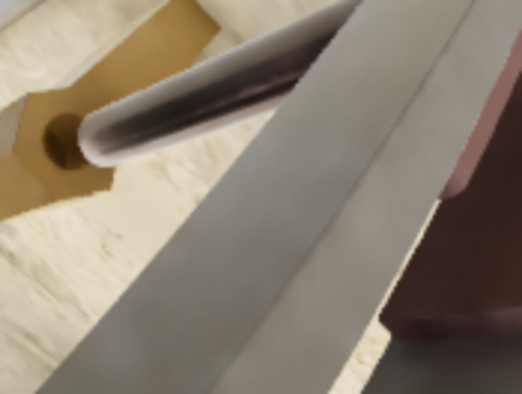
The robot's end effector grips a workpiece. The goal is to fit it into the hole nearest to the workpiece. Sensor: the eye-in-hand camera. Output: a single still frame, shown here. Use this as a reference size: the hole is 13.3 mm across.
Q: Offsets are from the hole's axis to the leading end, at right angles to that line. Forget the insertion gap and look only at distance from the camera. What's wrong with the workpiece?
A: Too far from the camera.
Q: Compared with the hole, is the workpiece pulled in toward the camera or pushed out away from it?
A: Pushed out
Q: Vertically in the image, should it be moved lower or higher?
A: Higher
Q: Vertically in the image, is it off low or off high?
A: Low
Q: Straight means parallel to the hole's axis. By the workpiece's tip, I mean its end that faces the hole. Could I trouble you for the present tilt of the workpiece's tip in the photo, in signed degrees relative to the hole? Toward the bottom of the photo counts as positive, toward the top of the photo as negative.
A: -2°
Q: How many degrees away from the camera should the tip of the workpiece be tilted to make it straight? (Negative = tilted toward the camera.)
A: -2°
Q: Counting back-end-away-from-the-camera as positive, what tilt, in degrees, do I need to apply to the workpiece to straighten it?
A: 2 degrees
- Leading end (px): (101, 139)
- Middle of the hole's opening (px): (70, 141)
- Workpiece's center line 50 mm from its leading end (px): (232, 88)
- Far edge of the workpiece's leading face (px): (124, 128)
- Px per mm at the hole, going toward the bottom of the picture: 4.5
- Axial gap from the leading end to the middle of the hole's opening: 8 mm
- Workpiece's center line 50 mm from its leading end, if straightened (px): (237, 77)
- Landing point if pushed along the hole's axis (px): (86, 146)
